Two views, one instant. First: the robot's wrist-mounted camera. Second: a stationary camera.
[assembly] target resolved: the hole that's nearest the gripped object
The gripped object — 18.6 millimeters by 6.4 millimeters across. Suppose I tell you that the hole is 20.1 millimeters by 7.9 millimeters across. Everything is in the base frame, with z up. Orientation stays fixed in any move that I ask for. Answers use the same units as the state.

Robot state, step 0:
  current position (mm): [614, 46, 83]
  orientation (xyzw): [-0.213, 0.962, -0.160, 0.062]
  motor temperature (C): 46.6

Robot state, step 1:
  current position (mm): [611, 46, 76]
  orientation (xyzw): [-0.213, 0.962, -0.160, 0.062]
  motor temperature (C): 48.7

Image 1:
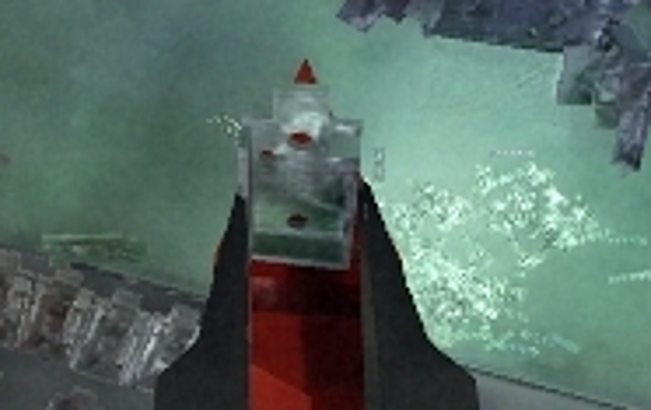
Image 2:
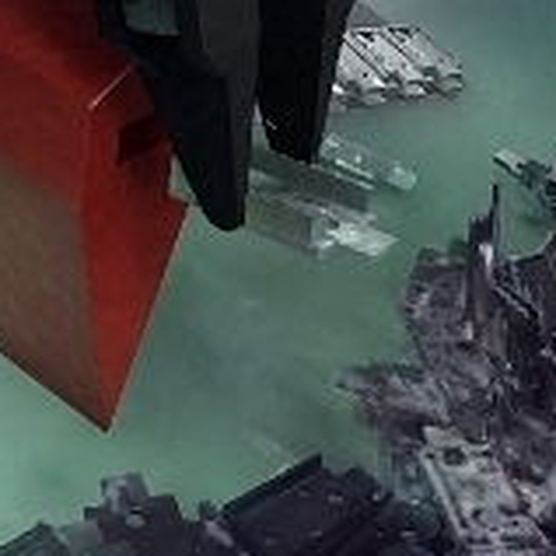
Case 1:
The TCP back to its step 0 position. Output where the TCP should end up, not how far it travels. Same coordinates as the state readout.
[614, 46, 83]
